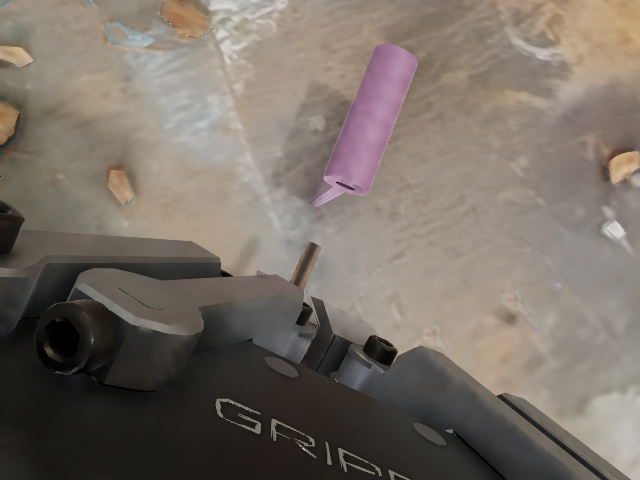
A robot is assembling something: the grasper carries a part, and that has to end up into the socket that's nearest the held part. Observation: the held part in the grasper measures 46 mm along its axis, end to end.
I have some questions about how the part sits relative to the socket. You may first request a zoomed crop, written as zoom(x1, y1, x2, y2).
zoom(210, 130, 410, 330)
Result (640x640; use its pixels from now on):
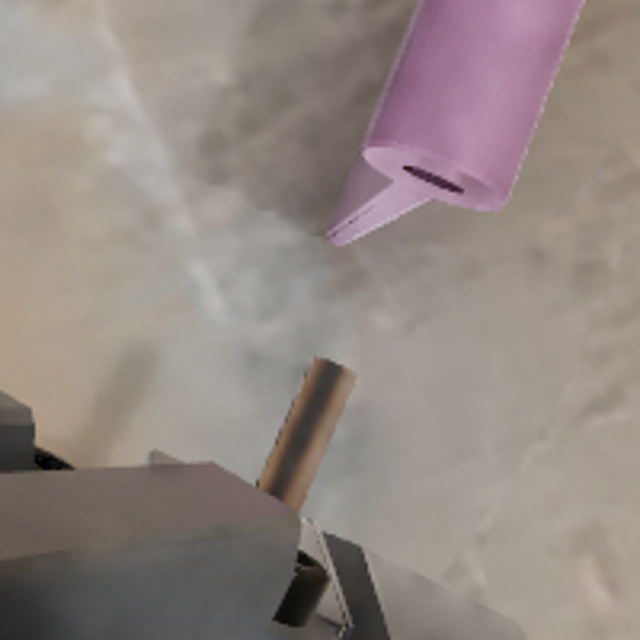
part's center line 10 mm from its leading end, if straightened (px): [294, 468]
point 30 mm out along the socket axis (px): [318, 476]
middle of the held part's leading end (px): [335, 365]
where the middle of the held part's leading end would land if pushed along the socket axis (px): [415, 159]
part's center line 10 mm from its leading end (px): [294, 463]
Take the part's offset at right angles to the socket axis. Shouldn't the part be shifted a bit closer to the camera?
No
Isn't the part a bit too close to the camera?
Yes
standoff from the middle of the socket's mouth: 20.4 mm
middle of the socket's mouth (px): [433, 179]
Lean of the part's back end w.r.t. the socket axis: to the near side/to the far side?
near side
